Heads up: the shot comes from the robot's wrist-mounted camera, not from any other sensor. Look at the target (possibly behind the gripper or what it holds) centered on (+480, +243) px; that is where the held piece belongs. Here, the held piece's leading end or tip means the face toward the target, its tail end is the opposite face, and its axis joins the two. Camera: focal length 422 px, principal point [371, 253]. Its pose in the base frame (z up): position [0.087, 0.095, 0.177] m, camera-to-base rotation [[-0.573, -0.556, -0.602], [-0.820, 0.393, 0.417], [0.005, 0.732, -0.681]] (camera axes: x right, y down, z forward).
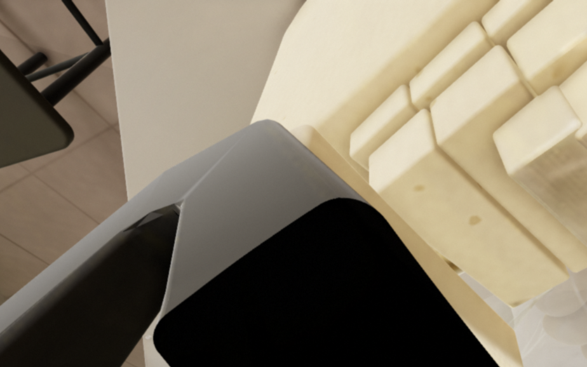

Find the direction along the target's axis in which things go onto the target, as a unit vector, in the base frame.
[0.00, 0.00, -1.00]

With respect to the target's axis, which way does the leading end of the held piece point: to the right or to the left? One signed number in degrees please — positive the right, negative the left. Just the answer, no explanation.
1

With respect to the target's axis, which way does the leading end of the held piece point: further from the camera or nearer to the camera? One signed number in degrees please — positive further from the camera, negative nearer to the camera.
1

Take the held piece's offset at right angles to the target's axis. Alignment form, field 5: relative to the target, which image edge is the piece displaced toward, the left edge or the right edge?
Left edge

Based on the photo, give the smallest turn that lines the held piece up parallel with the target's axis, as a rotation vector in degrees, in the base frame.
[1, -1, 0]

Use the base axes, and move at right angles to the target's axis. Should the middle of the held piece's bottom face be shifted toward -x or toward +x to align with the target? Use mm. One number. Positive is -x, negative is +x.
23.8

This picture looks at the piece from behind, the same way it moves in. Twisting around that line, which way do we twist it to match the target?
Counterclockwise.

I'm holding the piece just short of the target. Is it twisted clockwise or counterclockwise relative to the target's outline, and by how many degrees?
Clockwise, 7 degrees.

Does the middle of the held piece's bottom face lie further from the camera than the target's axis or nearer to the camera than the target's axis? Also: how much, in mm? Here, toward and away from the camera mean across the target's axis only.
Nearer, 18.7 mm

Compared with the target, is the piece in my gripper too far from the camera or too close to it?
It's too close to the camera.

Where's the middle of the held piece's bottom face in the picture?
[379, 267]

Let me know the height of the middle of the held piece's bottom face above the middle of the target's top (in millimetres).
18.9 mm

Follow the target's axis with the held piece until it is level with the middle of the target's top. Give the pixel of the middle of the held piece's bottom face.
[377, 185]

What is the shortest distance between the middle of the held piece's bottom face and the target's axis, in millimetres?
25.2 mm
